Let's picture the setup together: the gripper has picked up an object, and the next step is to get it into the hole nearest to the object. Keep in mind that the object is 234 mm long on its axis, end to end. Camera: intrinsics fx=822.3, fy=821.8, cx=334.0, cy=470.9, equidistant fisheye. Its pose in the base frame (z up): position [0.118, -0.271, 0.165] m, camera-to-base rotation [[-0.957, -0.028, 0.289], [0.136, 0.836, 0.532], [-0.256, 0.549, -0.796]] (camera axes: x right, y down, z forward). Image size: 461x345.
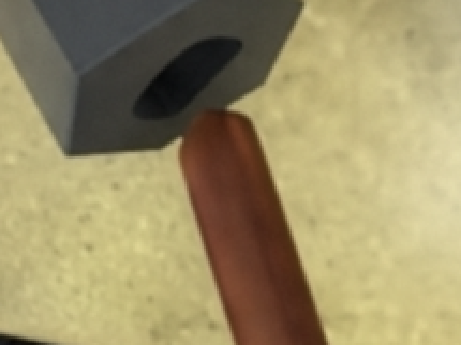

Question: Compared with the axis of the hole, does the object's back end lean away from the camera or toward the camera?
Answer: Toward
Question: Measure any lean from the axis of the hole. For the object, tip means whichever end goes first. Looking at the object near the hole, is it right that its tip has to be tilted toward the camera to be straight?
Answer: Yes
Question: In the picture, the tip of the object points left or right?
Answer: right
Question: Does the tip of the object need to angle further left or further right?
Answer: Further left
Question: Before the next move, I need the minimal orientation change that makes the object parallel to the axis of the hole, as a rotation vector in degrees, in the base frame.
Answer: [-7, -8, 9]
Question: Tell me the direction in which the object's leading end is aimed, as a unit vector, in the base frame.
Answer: [0.33, -0.82, -0.46]
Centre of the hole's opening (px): x=183, y=79
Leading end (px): x=205, y=113
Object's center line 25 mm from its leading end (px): x=261, y=286
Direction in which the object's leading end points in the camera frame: [-0.31, -0.95, 0.02]
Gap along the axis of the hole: 5.9 mm
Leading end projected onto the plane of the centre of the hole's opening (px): x=184, y=79
